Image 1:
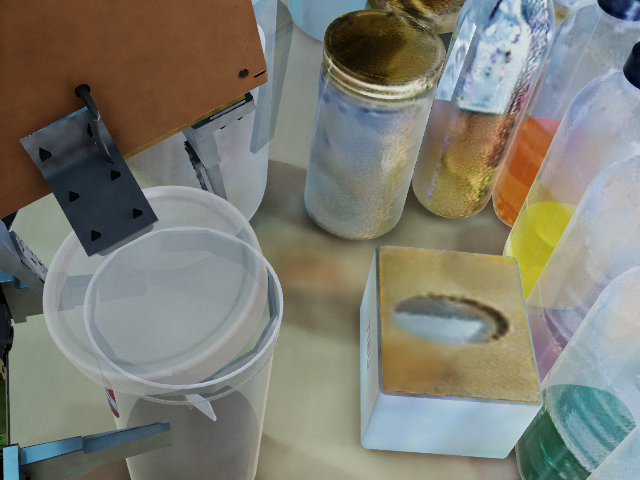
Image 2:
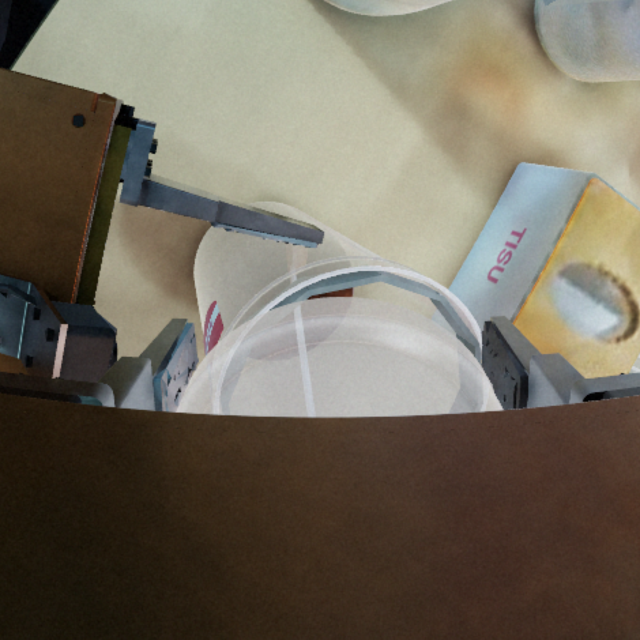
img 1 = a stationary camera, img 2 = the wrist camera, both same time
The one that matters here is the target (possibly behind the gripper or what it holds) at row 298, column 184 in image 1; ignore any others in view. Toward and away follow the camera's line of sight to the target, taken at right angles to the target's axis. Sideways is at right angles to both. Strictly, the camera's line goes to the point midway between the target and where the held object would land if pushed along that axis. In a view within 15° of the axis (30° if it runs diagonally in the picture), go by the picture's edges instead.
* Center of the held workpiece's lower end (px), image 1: x=162, y=292
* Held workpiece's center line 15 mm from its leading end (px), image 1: x=152, y=276
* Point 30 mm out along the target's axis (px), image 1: x=182, y=260
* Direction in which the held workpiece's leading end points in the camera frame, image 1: [0.11, 0.54, 0.84]
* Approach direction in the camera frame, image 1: [-0.10, 0.64, 0.76]
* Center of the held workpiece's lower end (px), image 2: x=339, y=448
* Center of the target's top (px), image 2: x=361, y=407
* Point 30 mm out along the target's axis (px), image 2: x=392, y=449
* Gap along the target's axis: 17.6 mm
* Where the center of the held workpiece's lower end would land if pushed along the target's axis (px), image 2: x=324, y=423
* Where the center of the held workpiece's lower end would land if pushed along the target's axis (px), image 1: x=164, y=314

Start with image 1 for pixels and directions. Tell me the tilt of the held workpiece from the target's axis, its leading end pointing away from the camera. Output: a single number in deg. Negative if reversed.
5

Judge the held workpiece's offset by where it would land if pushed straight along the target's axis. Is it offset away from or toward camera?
Toward

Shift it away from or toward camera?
Away

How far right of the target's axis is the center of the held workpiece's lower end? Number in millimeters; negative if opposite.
-10.1

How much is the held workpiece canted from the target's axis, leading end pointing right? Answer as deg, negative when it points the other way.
13

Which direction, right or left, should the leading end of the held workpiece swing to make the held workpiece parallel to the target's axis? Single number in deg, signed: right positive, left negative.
-13
